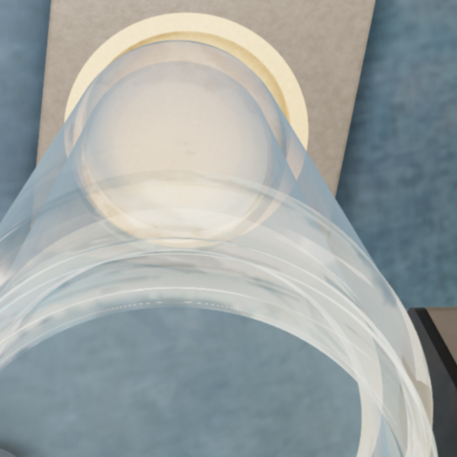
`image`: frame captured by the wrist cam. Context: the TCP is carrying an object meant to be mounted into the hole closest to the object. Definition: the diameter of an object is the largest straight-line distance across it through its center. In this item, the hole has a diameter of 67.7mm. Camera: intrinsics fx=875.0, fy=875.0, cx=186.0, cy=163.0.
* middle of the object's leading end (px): [177, 144]
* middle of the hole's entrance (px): [186, 135]
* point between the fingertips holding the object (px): [174, 368]
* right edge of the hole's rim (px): [290, 137]
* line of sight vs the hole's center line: 16.2°
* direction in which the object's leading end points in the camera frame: [-0.01, -0.24, 0.97]
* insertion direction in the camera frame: [0.00, -0.31, 0.95]
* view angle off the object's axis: 12.9°
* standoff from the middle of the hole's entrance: 0.66 cm
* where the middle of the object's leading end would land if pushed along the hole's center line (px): [177, 138]
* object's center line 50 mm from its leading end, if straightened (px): [175, 198]
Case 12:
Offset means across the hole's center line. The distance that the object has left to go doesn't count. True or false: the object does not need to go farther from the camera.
True
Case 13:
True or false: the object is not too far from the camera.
False
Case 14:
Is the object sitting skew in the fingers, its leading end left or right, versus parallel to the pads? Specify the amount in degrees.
left, 0.3°
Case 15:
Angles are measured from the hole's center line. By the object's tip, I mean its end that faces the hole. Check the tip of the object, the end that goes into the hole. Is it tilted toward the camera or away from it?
Away from it
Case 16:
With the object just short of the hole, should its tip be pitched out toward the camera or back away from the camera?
Out toward the camera
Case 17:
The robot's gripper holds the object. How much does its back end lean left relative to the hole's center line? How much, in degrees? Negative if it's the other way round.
-0.8
